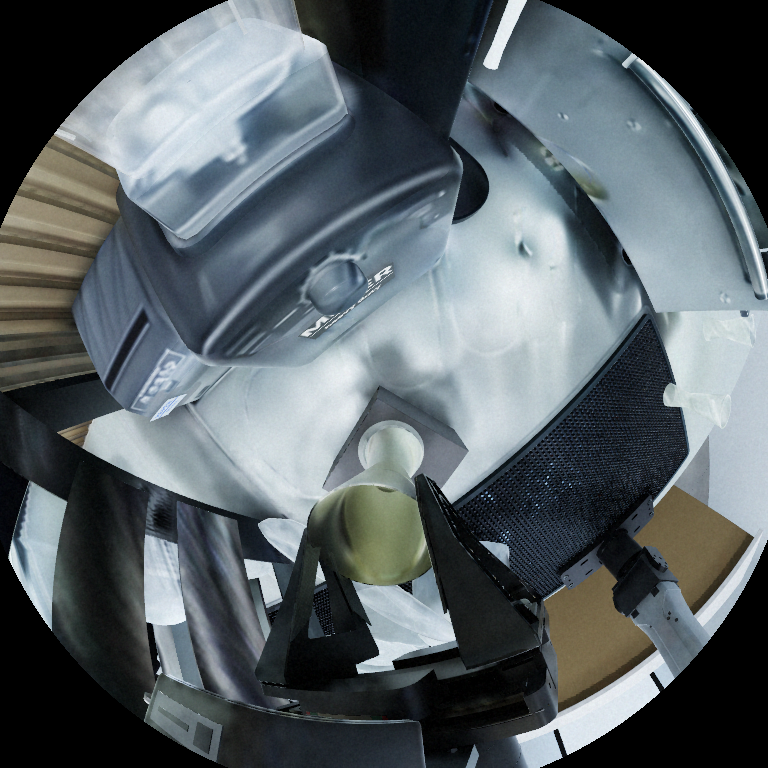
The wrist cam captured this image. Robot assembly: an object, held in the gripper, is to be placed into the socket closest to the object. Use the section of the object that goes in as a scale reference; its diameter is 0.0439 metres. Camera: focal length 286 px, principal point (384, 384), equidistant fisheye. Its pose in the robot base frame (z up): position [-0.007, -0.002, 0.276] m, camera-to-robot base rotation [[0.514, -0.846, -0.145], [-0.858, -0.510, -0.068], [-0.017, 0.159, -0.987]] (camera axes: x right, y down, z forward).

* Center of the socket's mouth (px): (391, 451)
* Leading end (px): (393, 454)
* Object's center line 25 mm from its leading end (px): (390, 469)
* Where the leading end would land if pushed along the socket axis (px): (393, 443)
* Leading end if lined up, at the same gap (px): (391, 463)

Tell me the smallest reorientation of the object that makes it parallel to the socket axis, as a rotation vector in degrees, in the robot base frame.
[5, 4, 0]

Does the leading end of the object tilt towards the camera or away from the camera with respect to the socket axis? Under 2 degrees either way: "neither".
neither

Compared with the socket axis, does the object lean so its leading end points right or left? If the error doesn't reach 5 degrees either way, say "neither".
Right

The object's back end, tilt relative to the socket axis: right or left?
Left

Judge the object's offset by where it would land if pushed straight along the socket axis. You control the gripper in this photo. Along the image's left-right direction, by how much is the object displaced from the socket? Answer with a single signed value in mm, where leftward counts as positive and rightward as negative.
-2.0 mm

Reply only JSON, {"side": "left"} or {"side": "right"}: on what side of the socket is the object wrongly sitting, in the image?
{"side": "right"}

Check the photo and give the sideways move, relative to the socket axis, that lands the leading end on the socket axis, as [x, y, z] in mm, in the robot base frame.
[-7.1, -2.2, 0.0]

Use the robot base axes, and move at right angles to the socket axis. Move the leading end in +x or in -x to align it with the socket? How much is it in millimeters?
7.1 mm -x

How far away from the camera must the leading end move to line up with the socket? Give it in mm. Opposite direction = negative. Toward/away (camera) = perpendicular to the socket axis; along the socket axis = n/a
7.2

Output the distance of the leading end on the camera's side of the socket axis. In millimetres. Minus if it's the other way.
7.2
